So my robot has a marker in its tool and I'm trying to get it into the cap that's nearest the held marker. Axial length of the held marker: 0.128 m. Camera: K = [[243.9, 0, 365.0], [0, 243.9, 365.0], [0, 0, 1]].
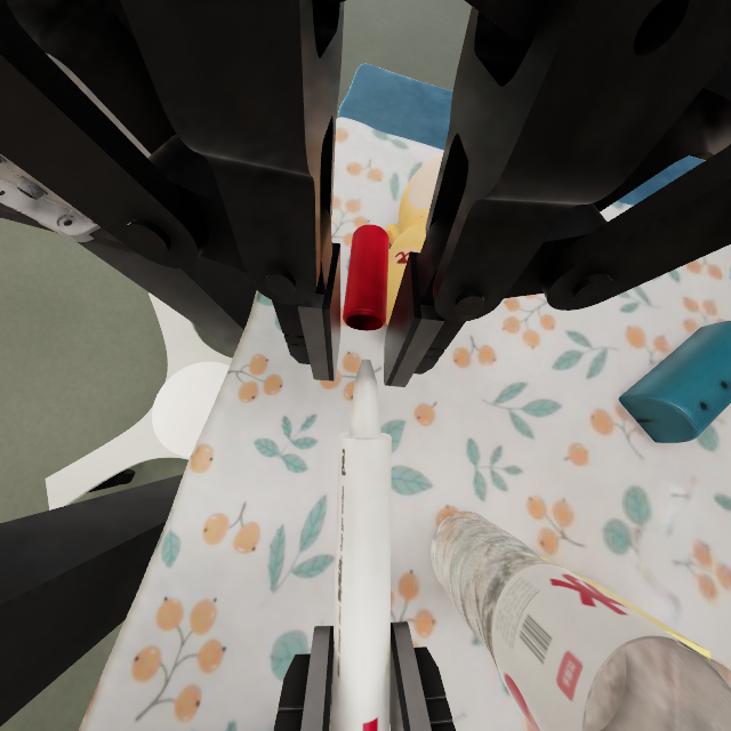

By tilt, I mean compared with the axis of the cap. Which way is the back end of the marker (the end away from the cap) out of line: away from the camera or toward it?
Away from the camera
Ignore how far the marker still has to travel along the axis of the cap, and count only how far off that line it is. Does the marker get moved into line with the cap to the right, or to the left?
left
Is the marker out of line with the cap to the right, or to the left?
right
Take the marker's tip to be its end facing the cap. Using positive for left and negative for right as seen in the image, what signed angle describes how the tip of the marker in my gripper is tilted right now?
3°
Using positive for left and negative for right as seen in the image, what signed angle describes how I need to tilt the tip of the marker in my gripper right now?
-3°
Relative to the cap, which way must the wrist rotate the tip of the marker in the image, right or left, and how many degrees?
Right, 3 degrees
